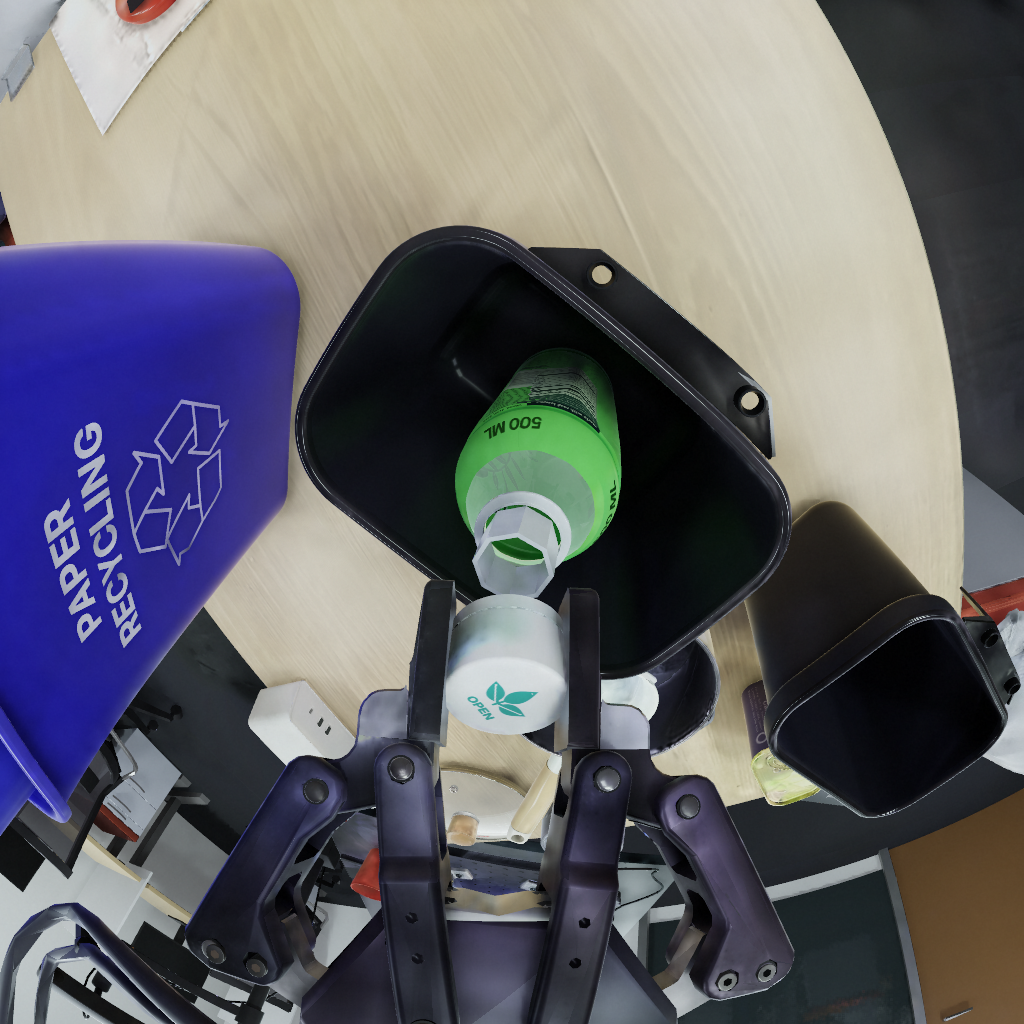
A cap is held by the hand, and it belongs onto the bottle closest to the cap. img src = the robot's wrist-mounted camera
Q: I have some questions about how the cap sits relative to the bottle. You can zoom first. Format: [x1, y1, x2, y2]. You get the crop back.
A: [360, 480, 630, 750]
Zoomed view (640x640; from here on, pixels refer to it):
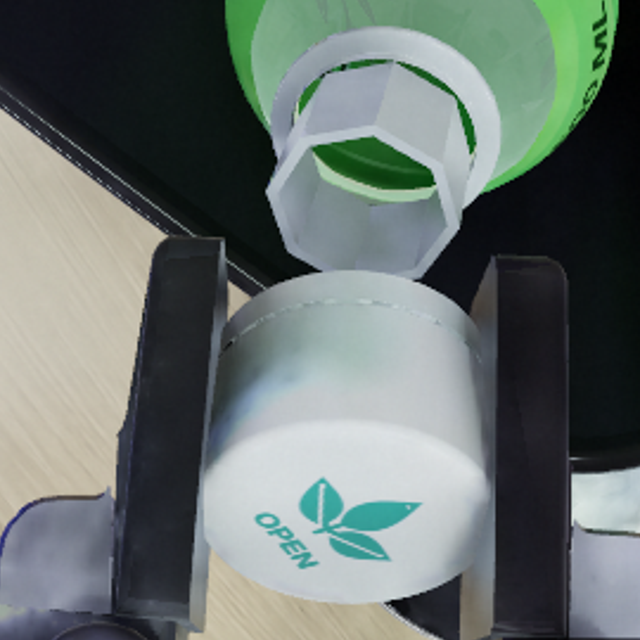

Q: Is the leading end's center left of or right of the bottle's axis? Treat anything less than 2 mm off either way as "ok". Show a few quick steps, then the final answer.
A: Leading end at (350, 370), bottle at (362, 209)
Gap along the axis ≈ 27.2 mm
Pushed straight on, it lands at (386, 230)
Its miss has a component of 29.0 px right
Scale that way ≈ 8.02 px/mm
Offset = 29.0 / 8.02 = 3.6 mm
Final answer: Right

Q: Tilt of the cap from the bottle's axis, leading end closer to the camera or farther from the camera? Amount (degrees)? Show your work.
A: If it were straight, the cap would be seen about 42° from end-on
It's seen about 46° from end-on
Its back end leans 46 - 42 = 4° farther from the camera, so its leading end points closer to the camera
Final answer: Closer, 4°

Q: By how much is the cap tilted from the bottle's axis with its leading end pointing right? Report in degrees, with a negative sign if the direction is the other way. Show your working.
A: Leading end at (350, 370)
20 mm back along its center line: (346, 518)
If it were straight, that would be at (316, 504)
The difference has a component of 33.7 px right
At about 10.49 px/mm, that's 33.7 / 10.49 = 3.2 mm
Its back end leans asin(3.2 / 20) = 9° that way, so its leading end points left
Final answer: -9

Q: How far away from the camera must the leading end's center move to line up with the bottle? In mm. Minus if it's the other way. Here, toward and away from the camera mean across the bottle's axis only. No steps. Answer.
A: -2.2

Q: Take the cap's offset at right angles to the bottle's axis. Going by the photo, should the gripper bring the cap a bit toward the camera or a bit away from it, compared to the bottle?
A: A bit toward the camera, 2.2 mm.

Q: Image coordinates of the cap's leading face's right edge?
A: (484, 389)

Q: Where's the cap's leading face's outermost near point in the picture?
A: (381, 270)
